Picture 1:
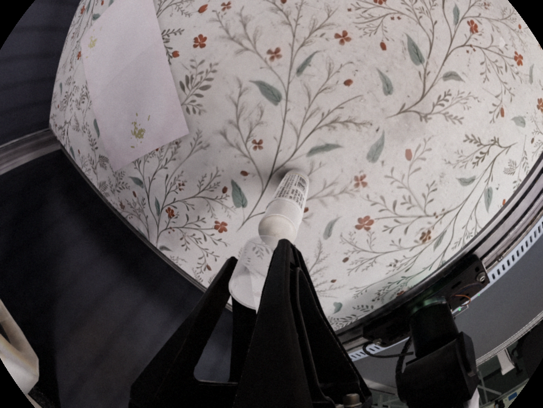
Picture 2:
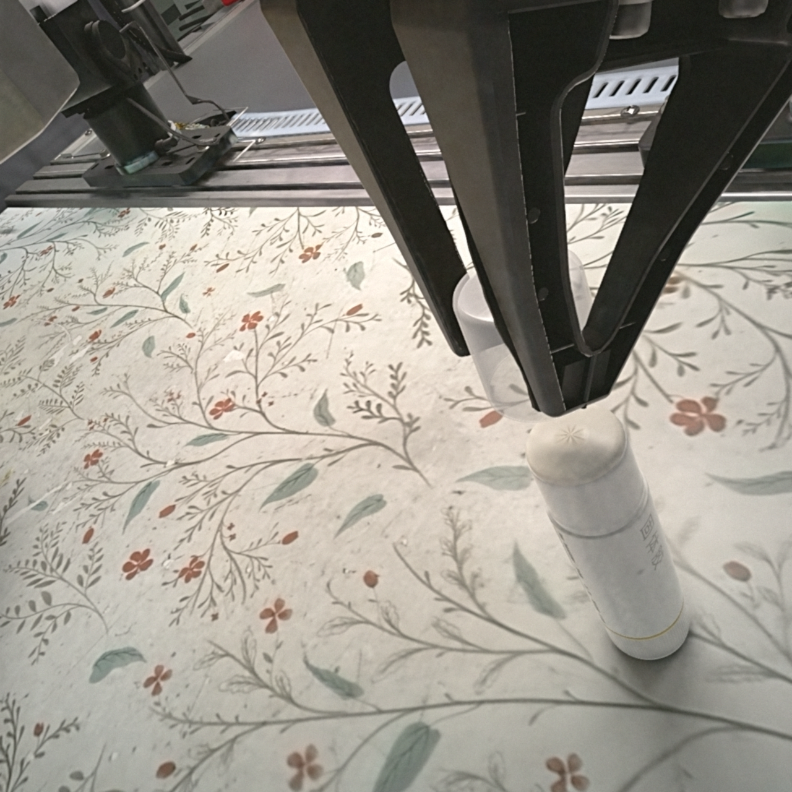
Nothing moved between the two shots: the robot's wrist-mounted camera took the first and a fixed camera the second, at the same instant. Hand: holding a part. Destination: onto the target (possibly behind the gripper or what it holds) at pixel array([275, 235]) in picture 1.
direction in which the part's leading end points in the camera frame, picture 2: [0.36, 0.70, 0.61]
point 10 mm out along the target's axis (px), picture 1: (271, 245)
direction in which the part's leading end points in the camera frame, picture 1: [0.18, -0.48, 0.86]
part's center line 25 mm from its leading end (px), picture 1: (256, 294)
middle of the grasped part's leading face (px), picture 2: (546, 377)
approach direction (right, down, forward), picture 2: [0.41, 0.65, 0.64]
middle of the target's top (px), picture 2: (570, 434)

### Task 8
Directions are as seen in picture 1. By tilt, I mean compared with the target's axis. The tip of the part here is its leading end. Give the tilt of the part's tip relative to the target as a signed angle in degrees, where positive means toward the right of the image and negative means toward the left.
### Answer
-3.6°
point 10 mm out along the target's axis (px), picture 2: (559, 406)
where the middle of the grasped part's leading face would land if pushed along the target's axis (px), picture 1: (276, 235)

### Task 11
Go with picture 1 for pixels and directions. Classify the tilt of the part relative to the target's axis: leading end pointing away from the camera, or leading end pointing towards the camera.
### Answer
towards
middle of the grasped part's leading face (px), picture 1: (268, 255)
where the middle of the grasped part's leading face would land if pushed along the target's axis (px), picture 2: (569, 434)
